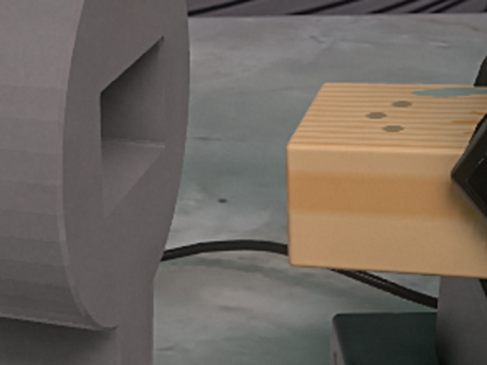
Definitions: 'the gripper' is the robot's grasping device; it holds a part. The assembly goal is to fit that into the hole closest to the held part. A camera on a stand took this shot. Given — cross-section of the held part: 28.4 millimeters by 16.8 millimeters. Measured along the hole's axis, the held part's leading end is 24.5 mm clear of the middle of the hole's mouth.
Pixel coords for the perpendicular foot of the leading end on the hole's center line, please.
(307, 136)
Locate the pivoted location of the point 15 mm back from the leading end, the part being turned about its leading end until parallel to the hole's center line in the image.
(418, 179)
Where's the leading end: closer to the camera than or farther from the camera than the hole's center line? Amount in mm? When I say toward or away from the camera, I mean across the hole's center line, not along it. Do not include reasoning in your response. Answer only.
Farther, 1 mm
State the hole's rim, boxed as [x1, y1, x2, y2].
[99, 35, 165, 221]
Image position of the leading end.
(305, 169)
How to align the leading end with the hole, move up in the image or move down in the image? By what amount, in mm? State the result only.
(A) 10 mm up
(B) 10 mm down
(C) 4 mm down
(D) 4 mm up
D
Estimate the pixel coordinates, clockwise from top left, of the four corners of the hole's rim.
(99, 93), (164, 35), (165, 147), (103, 221)
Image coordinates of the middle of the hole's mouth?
(135, 123)
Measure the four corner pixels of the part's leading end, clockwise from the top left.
(322, 81), (323, 190), (287, 268), (284, 145)
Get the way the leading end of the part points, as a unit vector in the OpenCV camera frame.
[-0.93, -0.05, 0.35]
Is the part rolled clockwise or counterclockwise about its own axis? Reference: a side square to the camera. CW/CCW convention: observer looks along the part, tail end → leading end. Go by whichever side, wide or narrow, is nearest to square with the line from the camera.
Counterclockwise
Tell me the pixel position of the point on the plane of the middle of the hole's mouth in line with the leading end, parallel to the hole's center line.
(135, 154)
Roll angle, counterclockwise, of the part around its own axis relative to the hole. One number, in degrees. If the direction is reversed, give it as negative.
-1
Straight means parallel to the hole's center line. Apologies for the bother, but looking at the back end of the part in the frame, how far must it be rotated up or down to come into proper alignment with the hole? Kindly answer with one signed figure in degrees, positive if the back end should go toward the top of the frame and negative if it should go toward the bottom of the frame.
-3°
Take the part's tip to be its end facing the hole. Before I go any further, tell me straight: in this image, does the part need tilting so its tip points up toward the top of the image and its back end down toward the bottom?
Yes
